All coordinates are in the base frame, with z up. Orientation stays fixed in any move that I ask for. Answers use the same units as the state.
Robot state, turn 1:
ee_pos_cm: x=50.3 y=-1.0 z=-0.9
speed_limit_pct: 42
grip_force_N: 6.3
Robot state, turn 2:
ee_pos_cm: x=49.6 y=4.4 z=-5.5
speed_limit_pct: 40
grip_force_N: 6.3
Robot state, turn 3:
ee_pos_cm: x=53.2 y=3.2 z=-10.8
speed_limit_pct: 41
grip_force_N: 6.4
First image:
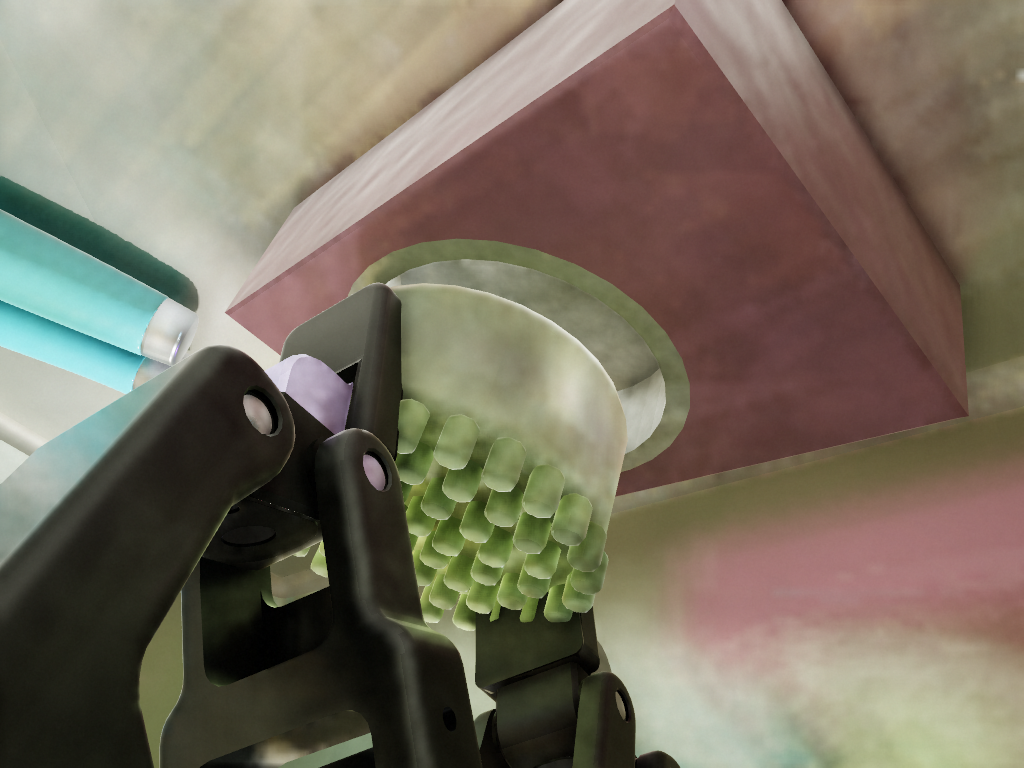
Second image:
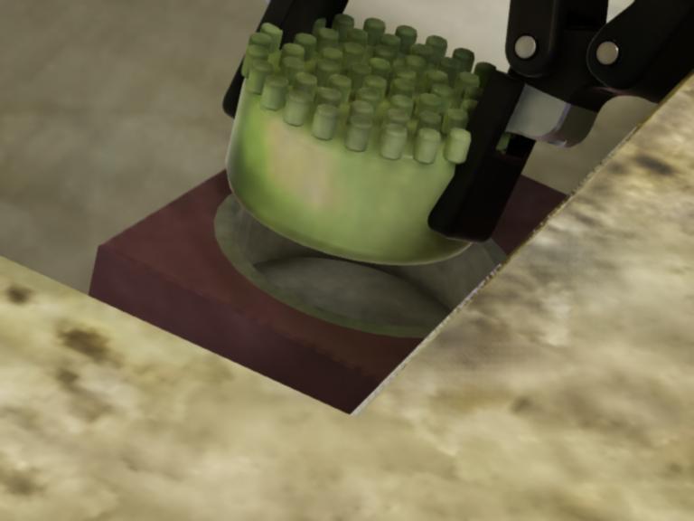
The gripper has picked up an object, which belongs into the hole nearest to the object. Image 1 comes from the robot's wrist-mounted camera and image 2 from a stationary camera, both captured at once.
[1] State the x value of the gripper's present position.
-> 53.2 cm
